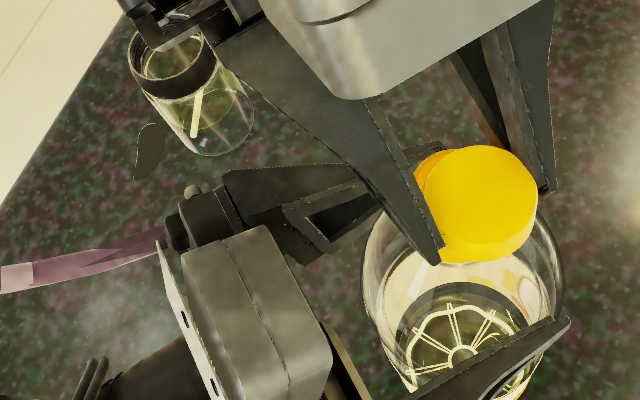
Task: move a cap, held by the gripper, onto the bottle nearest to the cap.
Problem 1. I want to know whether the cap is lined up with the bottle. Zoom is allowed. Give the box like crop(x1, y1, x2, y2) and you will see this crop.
crop(350, 110, 620, 380)
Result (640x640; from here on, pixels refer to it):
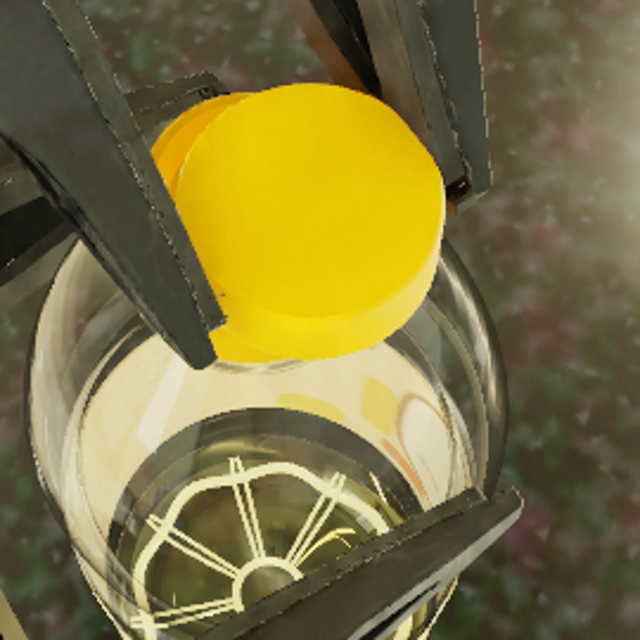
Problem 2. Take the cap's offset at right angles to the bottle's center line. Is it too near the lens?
Yes
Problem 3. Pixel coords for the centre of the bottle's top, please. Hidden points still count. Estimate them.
(246, 183)
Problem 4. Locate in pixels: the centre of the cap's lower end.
(307, 240)
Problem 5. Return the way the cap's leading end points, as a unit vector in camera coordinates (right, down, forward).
[0.20, 0.39, 0.90]
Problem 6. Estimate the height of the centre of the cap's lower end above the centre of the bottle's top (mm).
2.1 mm
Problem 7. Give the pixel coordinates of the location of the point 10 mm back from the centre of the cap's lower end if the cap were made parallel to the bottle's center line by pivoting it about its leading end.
(308, 206)
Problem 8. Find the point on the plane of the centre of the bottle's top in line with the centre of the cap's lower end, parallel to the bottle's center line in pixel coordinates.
(307, 247)
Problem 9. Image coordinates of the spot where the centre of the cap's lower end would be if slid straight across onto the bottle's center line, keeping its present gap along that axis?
(246, 176)
